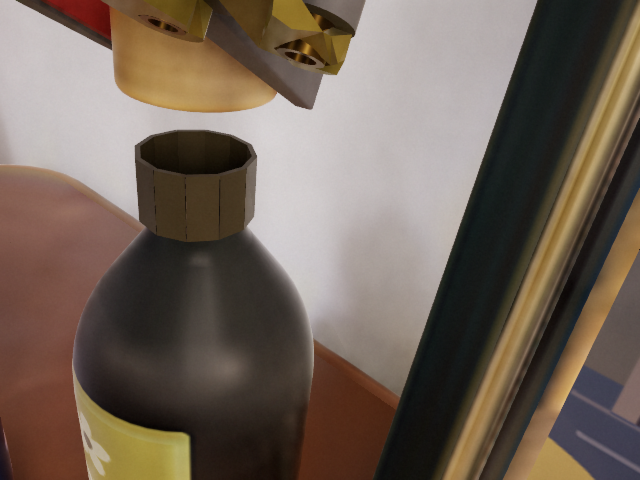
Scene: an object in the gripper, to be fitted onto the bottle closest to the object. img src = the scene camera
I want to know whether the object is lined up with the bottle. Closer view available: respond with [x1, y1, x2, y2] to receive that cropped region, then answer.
[90, 10, 310, 230]
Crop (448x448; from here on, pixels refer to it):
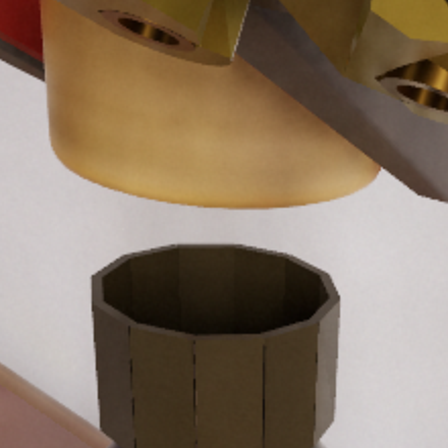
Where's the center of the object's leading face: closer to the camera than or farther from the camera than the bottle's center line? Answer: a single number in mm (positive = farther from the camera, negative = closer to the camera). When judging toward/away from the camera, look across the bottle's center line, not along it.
-6
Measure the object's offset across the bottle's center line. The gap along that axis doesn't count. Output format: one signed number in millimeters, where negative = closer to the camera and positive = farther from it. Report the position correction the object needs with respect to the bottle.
6
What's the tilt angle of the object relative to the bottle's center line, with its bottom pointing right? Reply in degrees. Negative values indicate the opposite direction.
-1
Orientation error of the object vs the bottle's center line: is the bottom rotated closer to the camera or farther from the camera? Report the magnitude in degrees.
0°
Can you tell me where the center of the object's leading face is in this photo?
(221, 158)
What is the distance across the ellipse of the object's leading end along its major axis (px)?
329
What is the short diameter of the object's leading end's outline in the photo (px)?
98
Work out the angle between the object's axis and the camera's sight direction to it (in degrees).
73
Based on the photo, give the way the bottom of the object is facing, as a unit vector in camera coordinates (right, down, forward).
[-0.12, 0.85, 0.51]
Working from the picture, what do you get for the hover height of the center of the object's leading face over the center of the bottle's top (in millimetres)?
19
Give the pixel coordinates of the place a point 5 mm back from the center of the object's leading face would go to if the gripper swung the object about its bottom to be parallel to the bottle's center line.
(220, 115)
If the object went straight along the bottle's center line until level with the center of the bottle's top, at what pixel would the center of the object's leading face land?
(222, 307)
